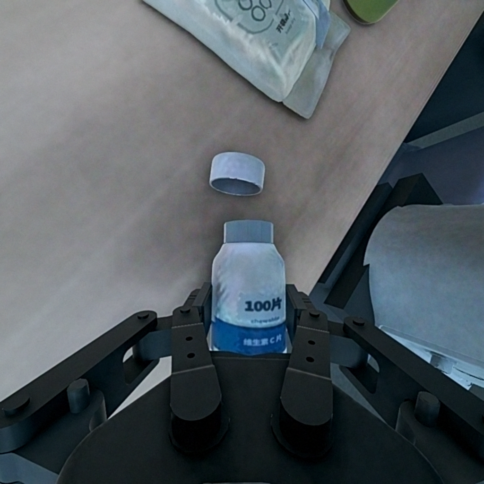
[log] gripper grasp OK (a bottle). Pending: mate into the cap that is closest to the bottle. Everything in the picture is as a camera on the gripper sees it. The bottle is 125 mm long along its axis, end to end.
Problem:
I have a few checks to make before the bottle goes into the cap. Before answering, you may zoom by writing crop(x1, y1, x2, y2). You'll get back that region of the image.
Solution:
crop(150, 120, 420, 390)
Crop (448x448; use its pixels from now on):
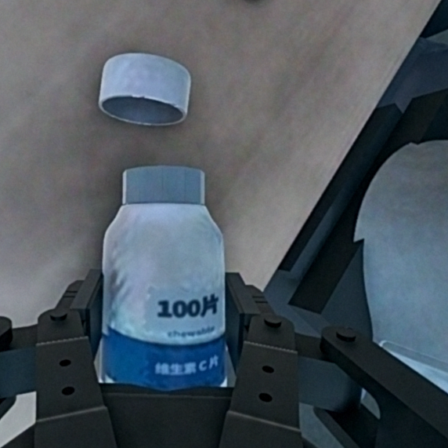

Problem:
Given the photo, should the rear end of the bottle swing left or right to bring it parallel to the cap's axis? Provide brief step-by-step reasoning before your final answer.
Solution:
Leading end at [163, 173]
50 mm back along its center line: [163, 296]
If it were straight, that would be at [148, 295]
The difference has a component of 14.5 px right
At about 2.48 px/mm, that's 14.5 / 2.48 = 5.8 mm
Its rear end leans asin(5.8 / 50) = 7° that way, so its leading end points left
=> left

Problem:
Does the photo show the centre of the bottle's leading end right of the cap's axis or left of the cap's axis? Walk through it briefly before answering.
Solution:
Leading end at [163, 173], cap at [142, 111]
Gap along the axis ≈ 25.3 mm
Pushed straight in, it lands at [170, 113]
Its miss has a component of 28.4 px right
Scale that way ≈ 2.37 px/mm
Offset = 28.4 / 2.37 = 12.0 mm
=> right
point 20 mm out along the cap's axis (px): [136, 157]
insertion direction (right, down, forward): [0.12, -0.99, 0.07]
